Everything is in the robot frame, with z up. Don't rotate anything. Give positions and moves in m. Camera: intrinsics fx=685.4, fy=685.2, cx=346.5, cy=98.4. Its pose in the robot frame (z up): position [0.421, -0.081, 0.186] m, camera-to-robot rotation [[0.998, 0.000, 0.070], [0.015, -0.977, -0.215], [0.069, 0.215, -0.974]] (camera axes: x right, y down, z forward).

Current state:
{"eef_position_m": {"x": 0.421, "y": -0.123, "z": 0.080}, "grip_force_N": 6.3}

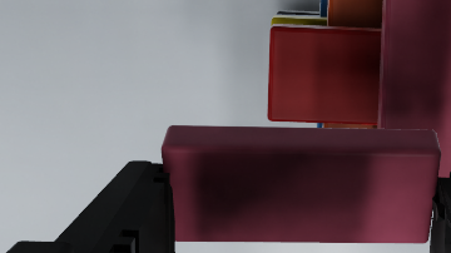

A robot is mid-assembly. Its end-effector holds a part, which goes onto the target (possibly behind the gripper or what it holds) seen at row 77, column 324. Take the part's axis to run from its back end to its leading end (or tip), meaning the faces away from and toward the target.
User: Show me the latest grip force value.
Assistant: 6.3 N

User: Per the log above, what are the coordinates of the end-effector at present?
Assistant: {"x": 0.421, "y": -0.123, "z": 0.080}

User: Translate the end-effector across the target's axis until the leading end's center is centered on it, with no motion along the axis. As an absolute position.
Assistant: {"x": 0.426, "y": -0.112, "z": 0.080}
